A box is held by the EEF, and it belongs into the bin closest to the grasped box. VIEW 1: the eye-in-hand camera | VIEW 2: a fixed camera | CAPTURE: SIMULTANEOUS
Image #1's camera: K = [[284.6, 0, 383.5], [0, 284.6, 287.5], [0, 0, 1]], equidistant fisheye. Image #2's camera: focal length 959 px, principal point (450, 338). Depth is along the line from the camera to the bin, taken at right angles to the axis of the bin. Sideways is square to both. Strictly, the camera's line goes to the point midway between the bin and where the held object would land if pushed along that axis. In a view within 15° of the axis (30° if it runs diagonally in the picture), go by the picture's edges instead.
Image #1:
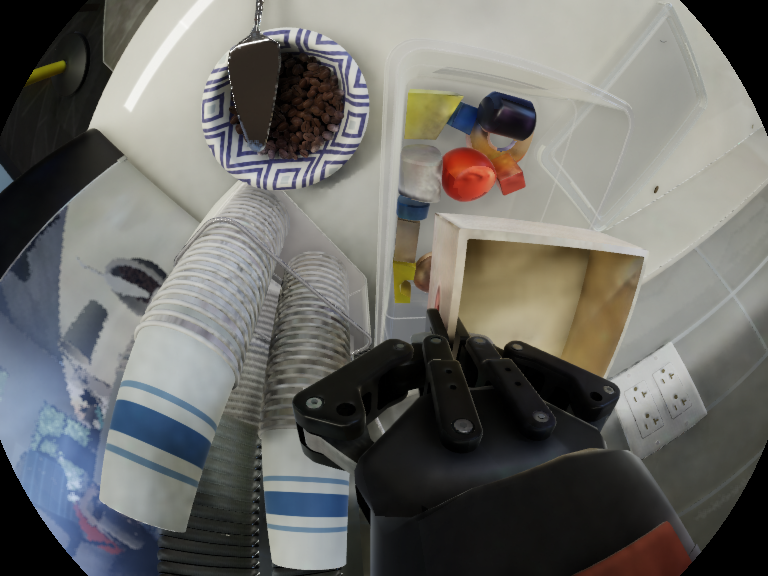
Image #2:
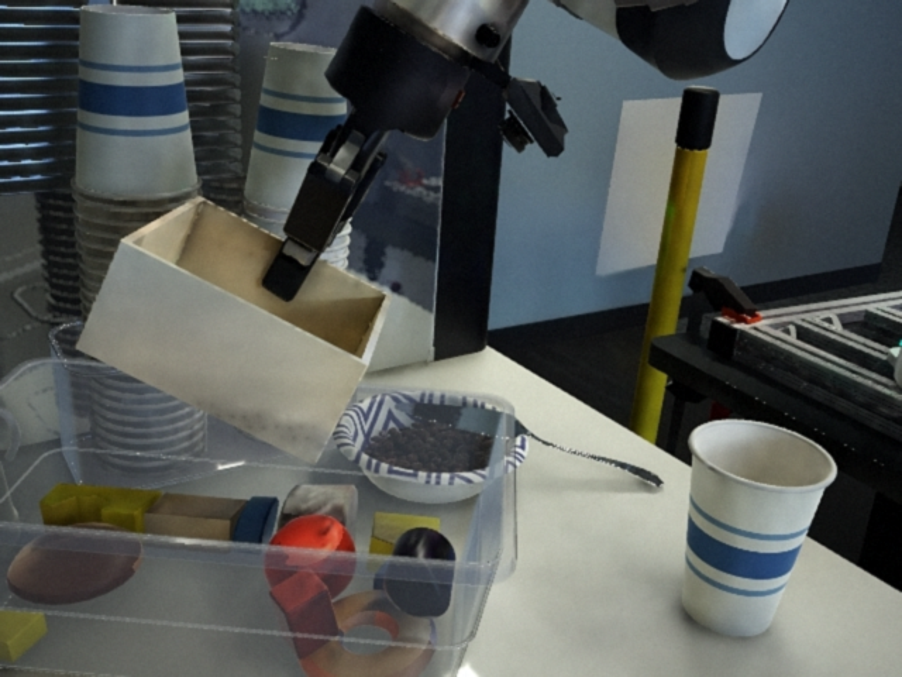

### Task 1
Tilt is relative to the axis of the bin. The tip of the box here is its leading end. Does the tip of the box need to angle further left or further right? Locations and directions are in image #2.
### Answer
Further right

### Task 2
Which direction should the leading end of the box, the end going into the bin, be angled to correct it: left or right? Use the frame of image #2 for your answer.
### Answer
right

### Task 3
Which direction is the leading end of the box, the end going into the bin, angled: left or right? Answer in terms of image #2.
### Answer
left

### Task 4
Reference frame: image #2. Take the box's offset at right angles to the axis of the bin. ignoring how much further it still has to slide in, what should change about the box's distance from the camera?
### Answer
make it closer
